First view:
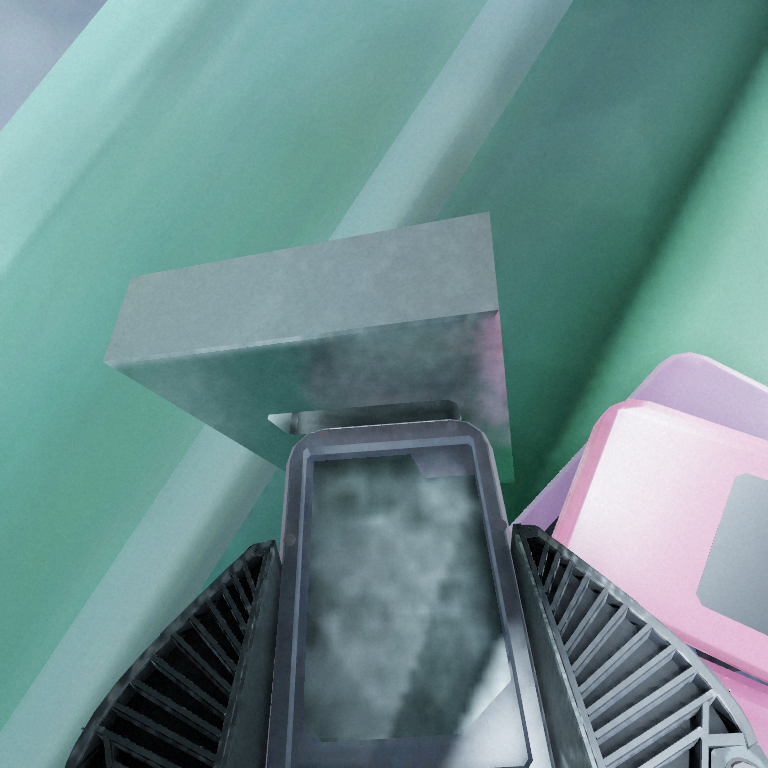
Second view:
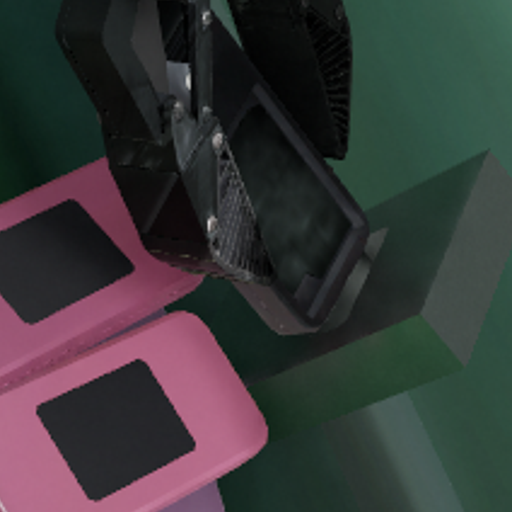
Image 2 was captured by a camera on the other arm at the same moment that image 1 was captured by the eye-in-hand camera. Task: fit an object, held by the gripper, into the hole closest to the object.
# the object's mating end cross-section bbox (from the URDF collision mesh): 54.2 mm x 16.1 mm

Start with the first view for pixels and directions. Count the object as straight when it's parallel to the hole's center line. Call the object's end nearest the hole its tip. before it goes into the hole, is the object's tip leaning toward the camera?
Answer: no

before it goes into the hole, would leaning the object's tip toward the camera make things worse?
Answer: no

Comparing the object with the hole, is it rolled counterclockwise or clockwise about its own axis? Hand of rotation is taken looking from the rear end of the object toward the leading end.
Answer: Clockwise

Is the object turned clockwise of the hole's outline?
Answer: Yes.

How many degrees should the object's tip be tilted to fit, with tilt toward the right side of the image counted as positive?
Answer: 4°

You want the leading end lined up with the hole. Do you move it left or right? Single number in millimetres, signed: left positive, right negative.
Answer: 7.3
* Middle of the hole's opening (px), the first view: [363, 418]
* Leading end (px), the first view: [388, 433]
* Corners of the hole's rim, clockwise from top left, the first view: [262, 415], [455, 398], [462, 422], [288, 435]
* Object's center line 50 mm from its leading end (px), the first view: [400, 631]
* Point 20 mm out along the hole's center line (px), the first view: [359, 488]
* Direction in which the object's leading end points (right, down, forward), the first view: [-0.05, -0.81, 0.58]
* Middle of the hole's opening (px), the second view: [350, 281]
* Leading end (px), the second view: [332, 287]
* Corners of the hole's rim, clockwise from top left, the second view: [354, 241], [390, 224], [344, 323], [307, 340]
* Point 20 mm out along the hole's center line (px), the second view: [314, 239]
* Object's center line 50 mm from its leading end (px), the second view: [251, 185]
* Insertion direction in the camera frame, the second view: [0.66, 0.67, 0.34]
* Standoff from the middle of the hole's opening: 4.1 mm
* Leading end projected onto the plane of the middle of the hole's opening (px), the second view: [339, 295]
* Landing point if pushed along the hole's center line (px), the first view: [388, 419]

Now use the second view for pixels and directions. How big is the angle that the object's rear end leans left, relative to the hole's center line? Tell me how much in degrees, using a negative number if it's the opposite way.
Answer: -2
